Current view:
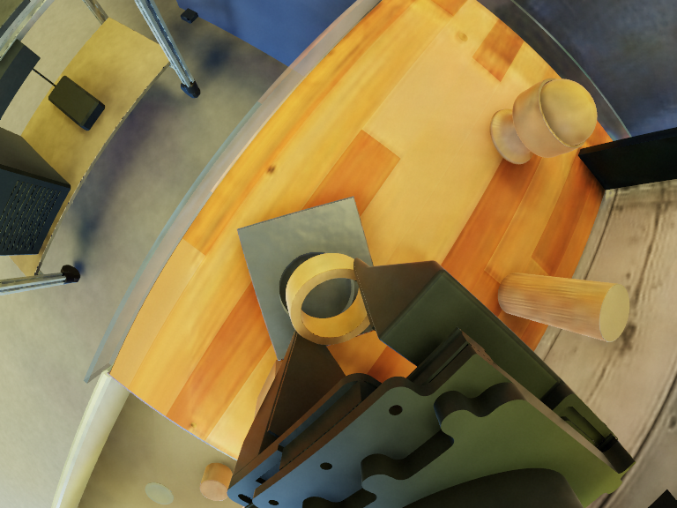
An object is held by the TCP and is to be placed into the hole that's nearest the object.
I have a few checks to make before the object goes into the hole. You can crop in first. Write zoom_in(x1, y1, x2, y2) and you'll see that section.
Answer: zoom_in(240, 200, 410, 370)
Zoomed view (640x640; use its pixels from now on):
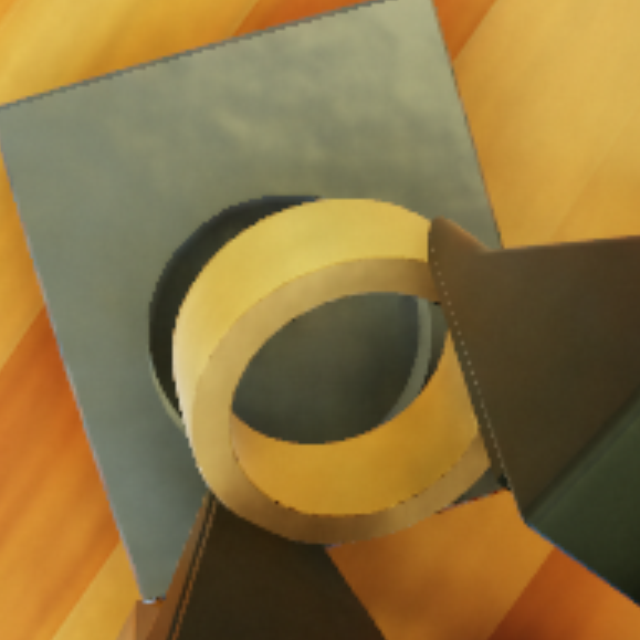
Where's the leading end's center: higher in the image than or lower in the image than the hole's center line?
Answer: Higher
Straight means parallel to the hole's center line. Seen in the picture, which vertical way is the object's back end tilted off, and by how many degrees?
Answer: Down, 23°
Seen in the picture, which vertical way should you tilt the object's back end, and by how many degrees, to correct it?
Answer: Up, 23°
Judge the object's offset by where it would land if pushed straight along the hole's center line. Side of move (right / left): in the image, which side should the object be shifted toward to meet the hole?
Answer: Left
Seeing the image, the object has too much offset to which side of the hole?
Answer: The right
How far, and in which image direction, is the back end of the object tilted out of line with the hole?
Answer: 7° to the right
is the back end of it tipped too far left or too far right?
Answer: right
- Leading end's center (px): (330, 343)
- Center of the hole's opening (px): (290, 338)
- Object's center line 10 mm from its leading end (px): (350, 386)
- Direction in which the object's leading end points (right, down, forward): [-0.27, -0.41, 0.87]
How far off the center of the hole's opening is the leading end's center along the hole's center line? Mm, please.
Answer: Hard to tell from nearly end-on: about 11 to 30 mm. A look from the side would help.
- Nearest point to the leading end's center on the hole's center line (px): (305, 360)
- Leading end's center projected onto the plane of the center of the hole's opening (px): (312, 323)
